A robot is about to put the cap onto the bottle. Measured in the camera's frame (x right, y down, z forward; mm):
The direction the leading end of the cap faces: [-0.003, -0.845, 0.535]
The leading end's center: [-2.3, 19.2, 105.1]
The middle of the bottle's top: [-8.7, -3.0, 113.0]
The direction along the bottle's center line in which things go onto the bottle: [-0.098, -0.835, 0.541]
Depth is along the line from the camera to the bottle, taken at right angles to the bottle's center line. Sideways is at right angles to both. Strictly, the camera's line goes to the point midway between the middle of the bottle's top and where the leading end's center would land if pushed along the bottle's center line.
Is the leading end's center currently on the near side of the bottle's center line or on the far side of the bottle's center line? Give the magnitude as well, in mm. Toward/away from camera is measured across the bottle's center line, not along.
far side, 5 mm
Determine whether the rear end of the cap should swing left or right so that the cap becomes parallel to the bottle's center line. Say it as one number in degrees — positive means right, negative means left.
+5
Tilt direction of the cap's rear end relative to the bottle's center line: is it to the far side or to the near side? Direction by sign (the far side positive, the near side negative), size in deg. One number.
+1
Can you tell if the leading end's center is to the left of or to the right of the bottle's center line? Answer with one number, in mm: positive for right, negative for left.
+4
